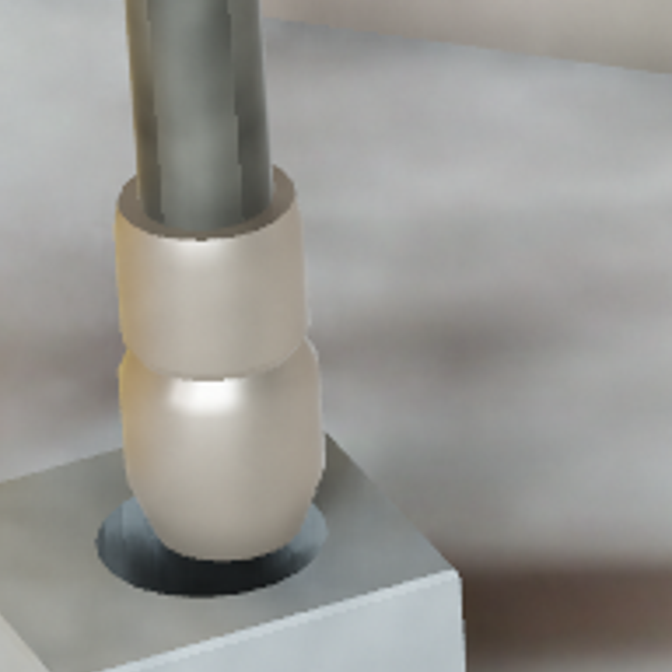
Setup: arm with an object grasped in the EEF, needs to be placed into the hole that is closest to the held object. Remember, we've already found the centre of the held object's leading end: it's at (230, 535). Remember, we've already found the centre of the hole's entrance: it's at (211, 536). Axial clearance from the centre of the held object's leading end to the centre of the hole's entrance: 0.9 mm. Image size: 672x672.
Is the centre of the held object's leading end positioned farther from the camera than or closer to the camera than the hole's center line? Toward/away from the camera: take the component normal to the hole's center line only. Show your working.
Lower end at (230, 535), hole at (211, 536)
Gap along the axis ≈ 0.9 mm
Pushed straight in, it lands at (231, 546)
Its miss has a component of 11.2 px closer to the camera
Scale that way ≈ 7.88 px/mm
Offset = 11.2 / 7.88 = 1.4 mm
Answer: Closer
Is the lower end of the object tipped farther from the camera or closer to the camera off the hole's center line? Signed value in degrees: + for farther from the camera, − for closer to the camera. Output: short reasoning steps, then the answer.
Lower end at (230, 535)
30 mm back along its center line: (202, 138)
If it were straight, that would be at (200, 139)
The difference has a component of 0.7 px farther from the camera
At about 7.56 px/mm, that's 0.7 / 7.56 = 0.1 mm
Its tail end leans asin(0.1 / 30) = 0° that way
Answer: 0
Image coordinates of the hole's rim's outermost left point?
(95, 545)
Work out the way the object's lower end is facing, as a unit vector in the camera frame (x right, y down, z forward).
[0.08, 0.87, 0.49]
